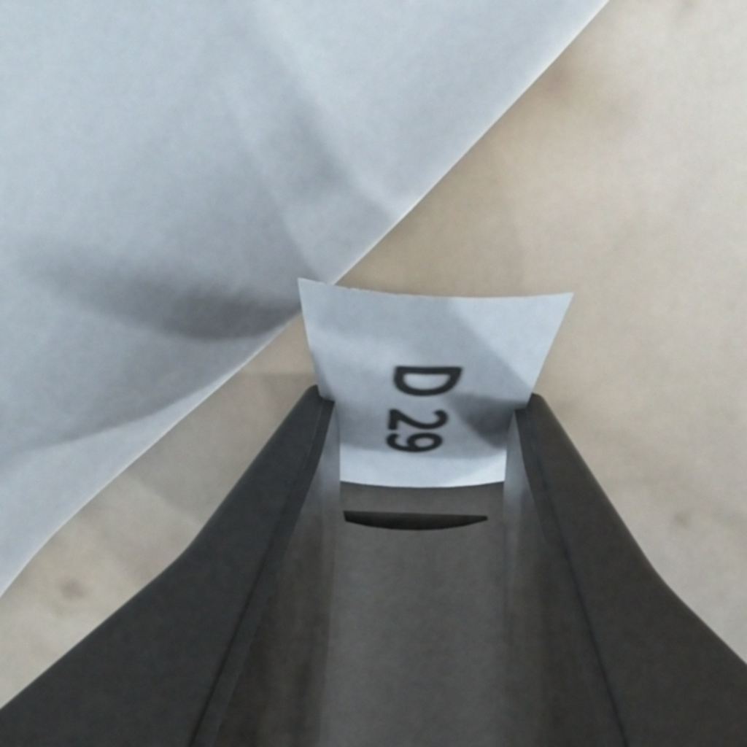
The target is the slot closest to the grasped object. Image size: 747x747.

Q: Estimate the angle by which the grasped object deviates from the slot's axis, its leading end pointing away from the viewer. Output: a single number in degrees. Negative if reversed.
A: 1
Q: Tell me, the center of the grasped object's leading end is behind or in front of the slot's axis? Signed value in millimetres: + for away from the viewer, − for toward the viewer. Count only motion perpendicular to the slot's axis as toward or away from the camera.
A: -3.9
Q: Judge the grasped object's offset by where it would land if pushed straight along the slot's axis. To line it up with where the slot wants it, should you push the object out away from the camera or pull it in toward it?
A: Push out
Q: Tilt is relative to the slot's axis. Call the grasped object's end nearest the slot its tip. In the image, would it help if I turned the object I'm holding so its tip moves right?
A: Yes
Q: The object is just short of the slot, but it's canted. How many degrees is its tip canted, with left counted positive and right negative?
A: +4°
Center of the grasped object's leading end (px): [418, 484]
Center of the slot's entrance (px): [414, 521]
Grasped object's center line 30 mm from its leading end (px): [433, 346]
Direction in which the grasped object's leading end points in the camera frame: [0.01, 0.47, 0.88]
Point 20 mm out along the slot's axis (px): [407, 462]
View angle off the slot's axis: 19°
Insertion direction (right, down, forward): [0.08, 0.48, 0.87]
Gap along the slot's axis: 22.8 mm
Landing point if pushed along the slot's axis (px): [425, 549]
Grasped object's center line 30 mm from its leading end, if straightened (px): [404, 341]
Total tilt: 4°
